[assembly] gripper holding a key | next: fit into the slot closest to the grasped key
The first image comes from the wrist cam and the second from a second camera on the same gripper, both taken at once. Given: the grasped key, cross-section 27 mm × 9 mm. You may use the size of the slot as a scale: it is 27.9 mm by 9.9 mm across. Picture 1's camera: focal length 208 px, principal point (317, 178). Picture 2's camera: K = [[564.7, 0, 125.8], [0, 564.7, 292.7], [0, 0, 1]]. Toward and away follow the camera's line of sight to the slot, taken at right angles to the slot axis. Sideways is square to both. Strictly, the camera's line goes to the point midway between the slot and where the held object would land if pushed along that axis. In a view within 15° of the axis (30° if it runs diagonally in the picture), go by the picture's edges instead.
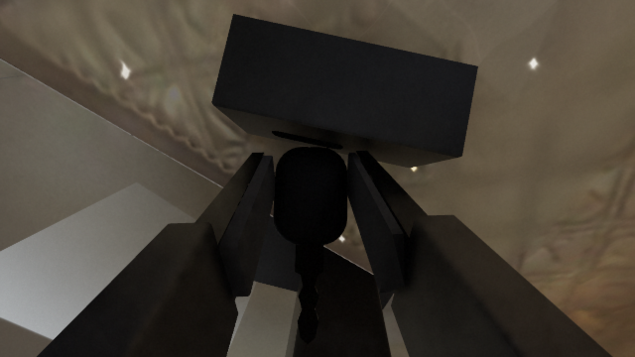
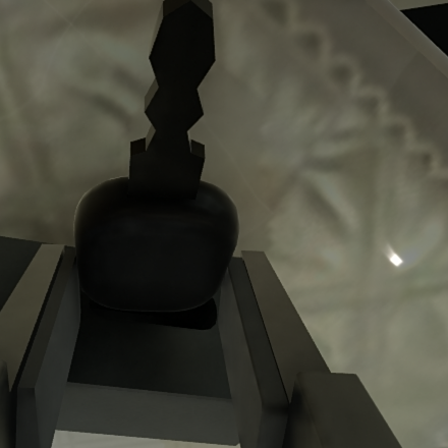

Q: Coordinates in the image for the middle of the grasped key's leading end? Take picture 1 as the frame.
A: (312, 147)
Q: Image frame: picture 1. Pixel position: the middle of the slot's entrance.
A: (307, 140)
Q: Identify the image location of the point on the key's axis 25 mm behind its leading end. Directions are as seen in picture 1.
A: (310, 213)
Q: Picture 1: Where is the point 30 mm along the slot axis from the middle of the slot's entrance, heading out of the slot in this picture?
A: (290, 217)
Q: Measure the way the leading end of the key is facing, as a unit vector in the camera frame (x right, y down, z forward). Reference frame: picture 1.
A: [0.02, -0.99, 0.14]
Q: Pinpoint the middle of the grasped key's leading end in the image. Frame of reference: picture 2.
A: (146, 296)
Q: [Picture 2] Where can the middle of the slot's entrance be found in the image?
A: (153, 303)
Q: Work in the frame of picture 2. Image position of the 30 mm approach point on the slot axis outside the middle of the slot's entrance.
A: (201, 214)
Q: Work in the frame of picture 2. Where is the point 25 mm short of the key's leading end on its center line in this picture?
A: (156, 231)
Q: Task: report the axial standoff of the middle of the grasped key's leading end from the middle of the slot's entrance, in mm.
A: 2
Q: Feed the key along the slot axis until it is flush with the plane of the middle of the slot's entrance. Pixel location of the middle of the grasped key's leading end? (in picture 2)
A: (143, 302)
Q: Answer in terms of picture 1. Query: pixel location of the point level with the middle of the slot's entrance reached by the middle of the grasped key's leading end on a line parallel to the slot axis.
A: (313, 141)
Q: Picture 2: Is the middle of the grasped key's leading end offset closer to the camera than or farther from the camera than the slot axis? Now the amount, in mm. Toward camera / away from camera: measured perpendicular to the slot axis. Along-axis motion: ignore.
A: 1 mm closer
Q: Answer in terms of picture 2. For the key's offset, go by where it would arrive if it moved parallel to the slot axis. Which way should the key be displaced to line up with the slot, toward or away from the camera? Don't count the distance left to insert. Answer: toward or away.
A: away
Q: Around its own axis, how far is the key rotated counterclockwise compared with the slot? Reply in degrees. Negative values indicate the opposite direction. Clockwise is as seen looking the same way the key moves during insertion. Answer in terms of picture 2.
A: +1
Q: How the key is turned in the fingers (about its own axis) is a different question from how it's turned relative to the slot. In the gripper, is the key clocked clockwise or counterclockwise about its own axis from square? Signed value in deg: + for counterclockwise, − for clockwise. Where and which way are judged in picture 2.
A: +1
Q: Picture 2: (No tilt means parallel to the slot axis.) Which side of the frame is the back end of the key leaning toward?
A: Left
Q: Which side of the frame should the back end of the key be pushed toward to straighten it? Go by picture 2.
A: Right
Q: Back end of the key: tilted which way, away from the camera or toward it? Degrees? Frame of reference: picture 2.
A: Toward the camera, 9°
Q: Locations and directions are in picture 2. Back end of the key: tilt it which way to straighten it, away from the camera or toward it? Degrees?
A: Away from the camera, 9°
